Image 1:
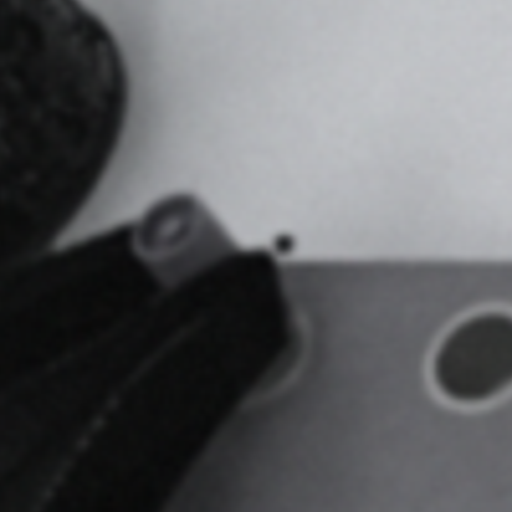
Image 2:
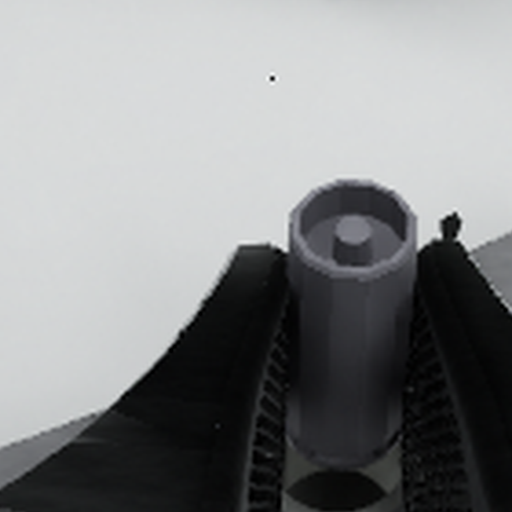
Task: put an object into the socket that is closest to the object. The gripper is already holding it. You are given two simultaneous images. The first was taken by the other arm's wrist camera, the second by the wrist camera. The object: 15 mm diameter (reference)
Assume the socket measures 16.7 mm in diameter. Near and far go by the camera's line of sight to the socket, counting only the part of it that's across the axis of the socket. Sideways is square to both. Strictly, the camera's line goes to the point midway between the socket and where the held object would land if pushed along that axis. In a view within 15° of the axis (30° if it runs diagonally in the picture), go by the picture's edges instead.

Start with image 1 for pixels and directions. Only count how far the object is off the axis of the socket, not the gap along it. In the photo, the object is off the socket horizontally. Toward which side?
The right side

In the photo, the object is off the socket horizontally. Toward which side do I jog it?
The left side

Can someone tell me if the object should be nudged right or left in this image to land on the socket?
It should be nudged left.

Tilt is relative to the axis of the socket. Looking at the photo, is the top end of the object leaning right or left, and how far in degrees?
Right, 2°
